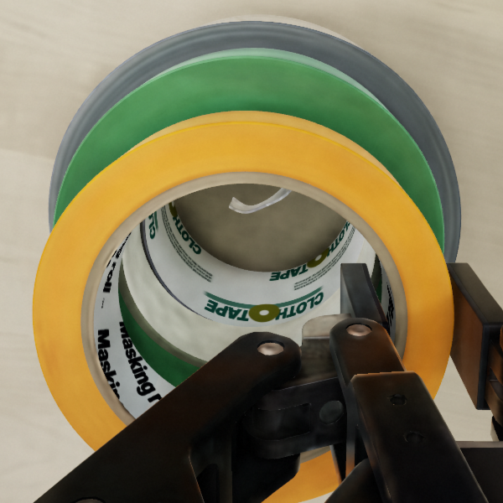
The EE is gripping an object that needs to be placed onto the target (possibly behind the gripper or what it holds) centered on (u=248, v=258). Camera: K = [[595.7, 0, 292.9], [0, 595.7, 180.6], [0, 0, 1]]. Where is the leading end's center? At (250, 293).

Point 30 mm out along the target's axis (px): (239, 309)
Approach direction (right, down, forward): [0.00, -0.30, 0.95]
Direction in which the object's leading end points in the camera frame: [-0.01, -0.23, 0.97]
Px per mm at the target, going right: 3.4
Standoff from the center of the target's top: 0.0060 m
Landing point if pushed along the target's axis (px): (251, 283)

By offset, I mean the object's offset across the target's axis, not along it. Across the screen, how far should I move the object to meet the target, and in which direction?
2.1 mm to the left

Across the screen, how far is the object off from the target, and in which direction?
2.1 mm to the right

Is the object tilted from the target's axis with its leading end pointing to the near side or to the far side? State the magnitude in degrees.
Far side, 3.8 degrees

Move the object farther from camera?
No

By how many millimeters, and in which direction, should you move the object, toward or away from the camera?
8.0 mm toward the camera

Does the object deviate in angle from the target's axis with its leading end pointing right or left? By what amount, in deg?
0.0 degrees

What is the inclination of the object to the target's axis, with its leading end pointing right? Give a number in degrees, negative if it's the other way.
0.0
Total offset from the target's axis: 0.0083 m
